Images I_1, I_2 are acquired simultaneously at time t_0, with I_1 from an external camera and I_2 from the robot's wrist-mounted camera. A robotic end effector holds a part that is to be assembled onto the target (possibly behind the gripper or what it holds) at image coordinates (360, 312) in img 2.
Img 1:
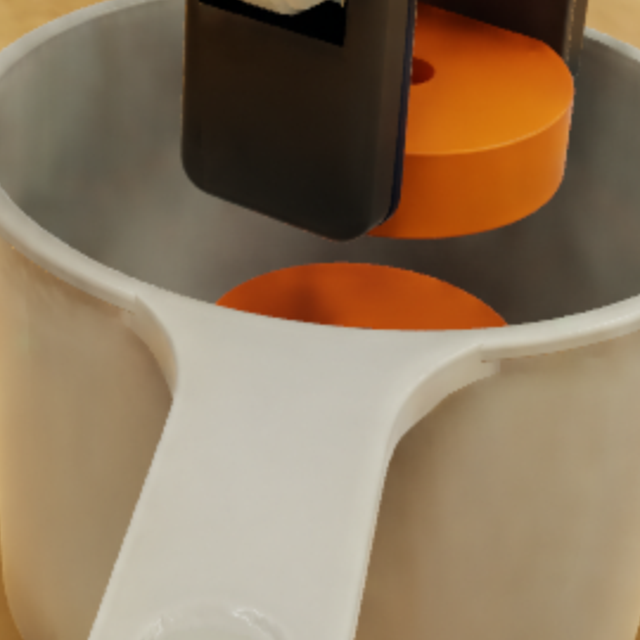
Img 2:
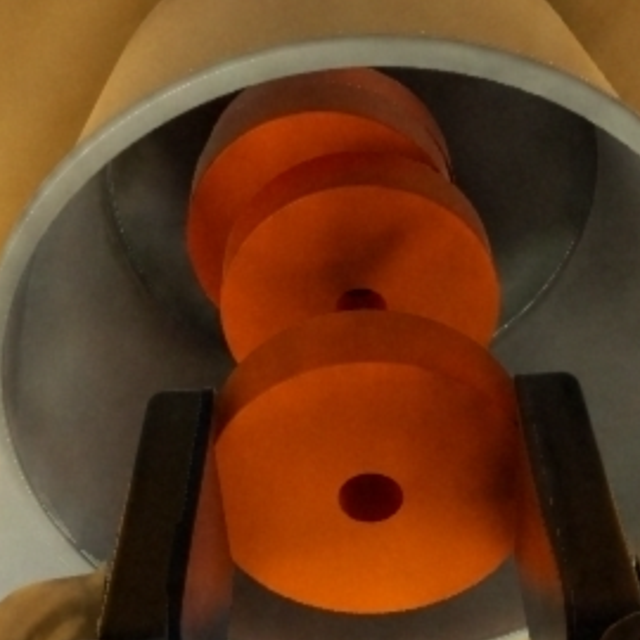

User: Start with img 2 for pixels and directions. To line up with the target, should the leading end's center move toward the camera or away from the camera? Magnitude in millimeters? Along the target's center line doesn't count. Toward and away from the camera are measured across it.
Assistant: Toward, 1.9 mm

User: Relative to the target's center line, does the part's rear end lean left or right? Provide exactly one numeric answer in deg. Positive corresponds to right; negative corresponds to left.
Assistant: -2

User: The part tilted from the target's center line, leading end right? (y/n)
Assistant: Yes
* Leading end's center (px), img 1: (393, 153)
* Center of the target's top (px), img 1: (361, 342)
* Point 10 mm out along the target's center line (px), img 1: (368, 265)
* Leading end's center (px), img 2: (369, 441)
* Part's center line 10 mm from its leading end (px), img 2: (370, 498)
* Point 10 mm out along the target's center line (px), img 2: (364, 356)
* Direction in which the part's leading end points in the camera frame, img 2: [-0.01, -0.61, 0.79]
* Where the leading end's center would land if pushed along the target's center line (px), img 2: (360, 325)
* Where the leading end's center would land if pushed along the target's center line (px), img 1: (375, 348)
